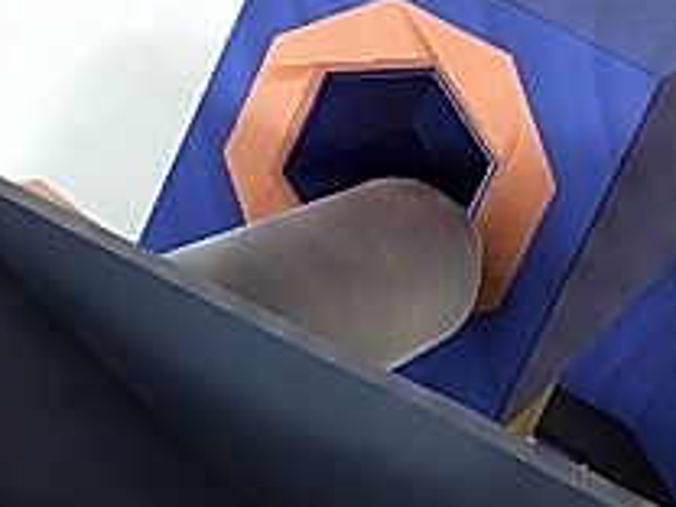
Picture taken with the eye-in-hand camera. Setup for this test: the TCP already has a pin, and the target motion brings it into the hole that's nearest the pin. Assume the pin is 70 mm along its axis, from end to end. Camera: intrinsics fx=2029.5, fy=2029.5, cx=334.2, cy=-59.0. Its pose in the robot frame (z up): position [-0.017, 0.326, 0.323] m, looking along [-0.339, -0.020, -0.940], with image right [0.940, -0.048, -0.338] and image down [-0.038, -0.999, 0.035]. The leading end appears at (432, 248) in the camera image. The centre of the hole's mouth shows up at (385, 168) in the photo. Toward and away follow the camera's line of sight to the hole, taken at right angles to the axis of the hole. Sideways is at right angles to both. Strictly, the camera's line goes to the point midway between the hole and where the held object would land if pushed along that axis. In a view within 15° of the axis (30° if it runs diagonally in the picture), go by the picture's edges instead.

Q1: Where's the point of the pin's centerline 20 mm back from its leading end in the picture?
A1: (285, 315)

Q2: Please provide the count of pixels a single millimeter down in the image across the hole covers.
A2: 16.3

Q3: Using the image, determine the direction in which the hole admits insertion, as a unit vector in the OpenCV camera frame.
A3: [0.34, -0.03, 0.94]

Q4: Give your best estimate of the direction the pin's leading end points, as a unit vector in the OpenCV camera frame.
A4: [0.42, -0.03, 0.91]

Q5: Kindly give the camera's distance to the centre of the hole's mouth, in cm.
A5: 12.6 cm

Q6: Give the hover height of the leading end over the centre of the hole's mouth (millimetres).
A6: 2.3 mm

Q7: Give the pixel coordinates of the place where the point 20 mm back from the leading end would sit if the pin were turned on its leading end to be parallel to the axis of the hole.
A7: (317, 317)

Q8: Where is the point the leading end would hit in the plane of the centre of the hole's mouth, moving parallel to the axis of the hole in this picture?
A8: (443, 241)

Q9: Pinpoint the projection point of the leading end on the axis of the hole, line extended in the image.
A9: (373, 174)

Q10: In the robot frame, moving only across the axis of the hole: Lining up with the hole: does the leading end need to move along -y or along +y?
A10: +y

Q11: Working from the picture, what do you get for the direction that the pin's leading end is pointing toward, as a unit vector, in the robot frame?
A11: [0.09, 0.00, -1.00]

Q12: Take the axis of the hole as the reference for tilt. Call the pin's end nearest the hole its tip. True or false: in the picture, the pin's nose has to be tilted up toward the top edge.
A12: True

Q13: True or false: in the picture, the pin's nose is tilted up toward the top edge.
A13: False

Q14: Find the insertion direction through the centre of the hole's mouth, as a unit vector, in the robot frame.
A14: [0.00, 0.00, -1.00]

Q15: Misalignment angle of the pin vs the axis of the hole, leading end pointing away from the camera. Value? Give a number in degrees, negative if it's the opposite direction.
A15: -5

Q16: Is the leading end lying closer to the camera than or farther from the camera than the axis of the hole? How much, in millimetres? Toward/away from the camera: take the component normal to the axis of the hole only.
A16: Closer, 1.2 mm
